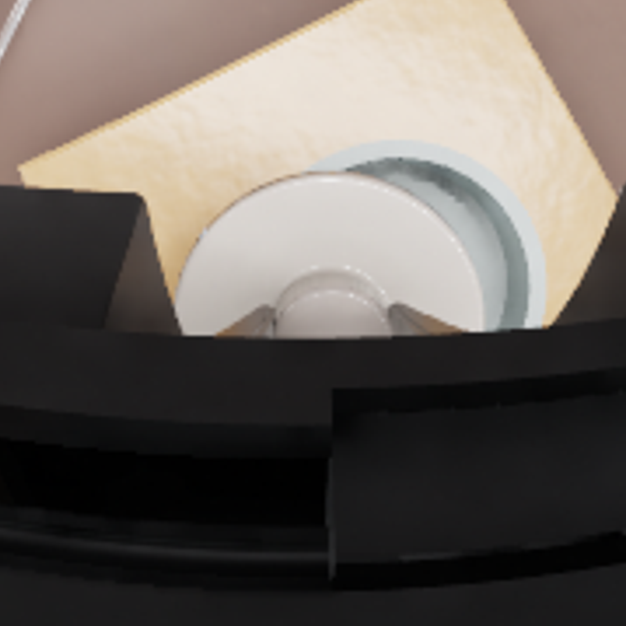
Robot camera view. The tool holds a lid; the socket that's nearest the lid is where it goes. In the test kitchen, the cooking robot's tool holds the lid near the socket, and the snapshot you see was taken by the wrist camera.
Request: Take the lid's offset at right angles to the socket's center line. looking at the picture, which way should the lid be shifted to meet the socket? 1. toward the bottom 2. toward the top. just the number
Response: 2
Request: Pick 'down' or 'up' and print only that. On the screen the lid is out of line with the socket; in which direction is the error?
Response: down
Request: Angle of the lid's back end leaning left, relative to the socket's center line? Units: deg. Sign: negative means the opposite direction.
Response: 7
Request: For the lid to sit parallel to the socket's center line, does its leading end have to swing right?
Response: no
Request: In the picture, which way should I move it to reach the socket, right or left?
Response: right
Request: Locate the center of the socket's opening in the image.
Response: (398, 294)
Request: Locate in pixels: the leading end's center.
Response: (328, 320)
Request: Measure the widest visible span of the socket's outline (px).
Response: 277
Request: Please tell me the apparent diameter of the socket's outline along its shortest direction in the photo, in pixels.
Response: 263
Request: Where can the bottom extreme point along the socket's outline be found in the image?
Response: (398, 425)
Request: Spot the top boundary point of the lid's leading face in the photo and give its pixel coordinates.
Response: (328, 170)
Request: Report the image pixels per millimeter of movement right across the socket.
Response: 4.3
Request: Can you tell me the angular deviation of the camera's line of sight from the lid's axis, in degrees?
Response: 9
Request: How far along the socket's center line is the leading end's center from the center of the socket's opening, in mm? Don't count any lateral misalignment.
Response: Unclear from nearly end-on: about 16 to 38 mm. A look from the side would settle it.
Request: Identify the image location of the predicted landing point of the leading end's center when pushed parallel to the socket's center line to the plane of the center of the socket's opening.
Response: (312, 306)
